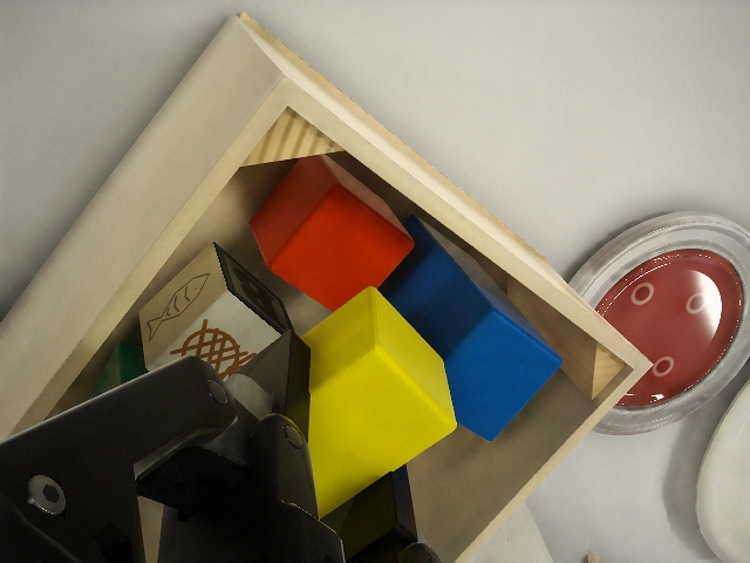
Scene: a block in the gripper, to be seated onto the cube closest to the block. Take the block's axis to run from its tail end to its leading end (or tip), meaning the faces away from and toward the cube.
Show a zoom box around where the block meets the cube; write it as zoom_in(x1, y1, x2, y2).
zoom_in(30, 100, 480, 550)
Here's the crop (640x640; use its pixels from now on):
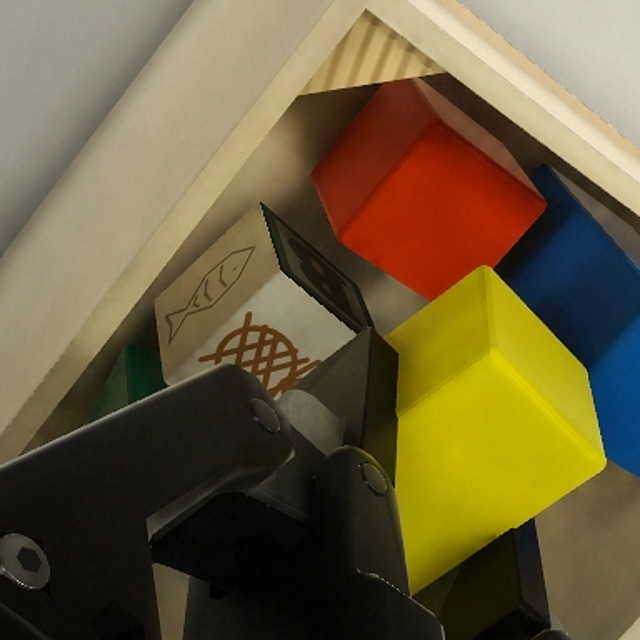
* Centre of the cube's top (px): [279, 372]
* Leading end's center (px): [403, 416]
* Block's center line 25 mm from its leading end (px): [402, 506]
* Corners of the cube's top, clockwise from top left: [158, 382], [282, 268], [393, 362], [277, 467]
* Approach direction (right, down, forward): [-0.30, -0.46, 0.84]
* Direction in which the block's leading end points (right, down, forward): [-0.06, -0.45, 0.89]
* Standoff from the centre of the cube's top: 23.8 mm
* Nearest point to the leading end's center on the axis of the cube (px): [301, 447]
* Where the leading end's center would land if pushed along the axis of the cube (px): [373, 344]

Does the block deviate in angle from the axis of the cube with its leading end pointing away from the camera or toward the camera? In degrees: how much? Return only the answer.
Away, 5°

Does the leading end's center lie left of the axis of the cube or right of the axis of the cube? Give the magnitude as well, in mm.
Right, 18.1 mm

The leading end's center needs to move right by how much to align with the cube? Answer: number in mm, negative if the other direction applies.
-18.1

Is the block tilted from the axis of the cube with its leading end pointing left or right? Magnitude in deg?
Right, 13°

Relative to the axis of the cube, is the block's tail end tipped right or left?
Left

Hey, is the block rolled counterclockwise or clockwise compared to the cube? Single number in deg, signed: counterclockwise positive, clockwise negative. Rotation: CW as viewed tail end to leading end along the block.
0

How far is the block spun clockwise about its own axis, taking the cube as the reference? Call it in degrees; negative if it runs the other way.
0
